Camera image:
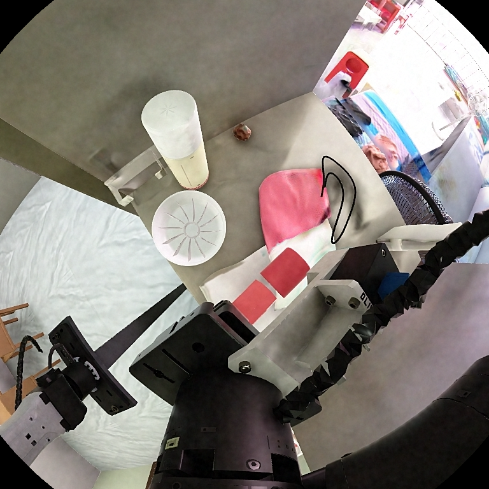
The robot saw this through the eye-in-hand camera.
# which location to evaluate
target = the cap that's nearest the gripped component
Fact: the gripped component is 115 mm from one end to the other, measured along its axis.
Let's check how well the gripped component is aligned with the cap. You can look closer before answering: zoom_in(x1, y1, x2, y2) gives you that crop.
zoom_in(200, 240, 300, 340)
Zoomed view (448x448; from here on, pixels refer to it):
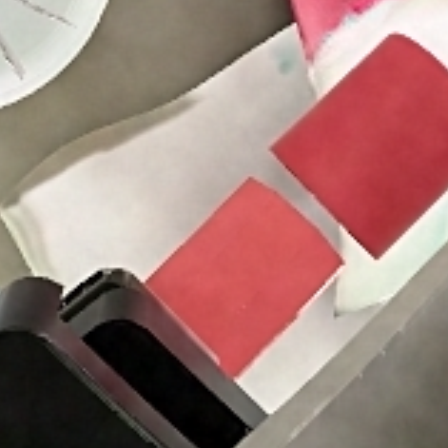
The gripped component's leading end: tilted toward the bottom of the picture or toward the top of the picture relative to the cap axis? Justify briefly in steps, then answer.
Leading end at [296, 224]
20 mm back along its center line: [229, 293]
If it were straight, that would be at [226, 289]
The difference has a component of 4.6 px toward the bottom of the picture
At about 4.81 px/mm, that's 4.6 / 4.81 = 1.0 mm
Its back end leans asin(1.0 / 20) = 3° that way, so its leading end points toward the top of the picture
Answer: up
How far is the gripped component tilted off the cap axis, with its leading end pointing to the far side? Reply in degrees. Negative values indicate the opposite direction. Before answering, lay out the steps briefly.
If it were straight, the gripped component would be seen about 92° from end-on
It's seen about 80° from end-on
Its back end leans 92 - 80 = 12° to the near side, so its leading end points to the far side
Answer: 12
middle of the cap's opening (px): [322, 204]
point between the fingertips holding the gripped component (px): [153, 352]
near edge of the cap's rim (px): [322, 204]
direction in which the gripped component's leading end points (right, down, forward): [0.70, -0.67, 0.24]
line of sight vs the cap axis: 90 degrees
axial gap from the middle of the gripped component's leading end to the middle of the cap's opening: 6.7 mm
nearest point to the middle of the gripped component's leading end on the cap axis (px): [299, 226]
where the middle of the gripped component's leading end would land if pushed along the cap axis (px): [320, 202]
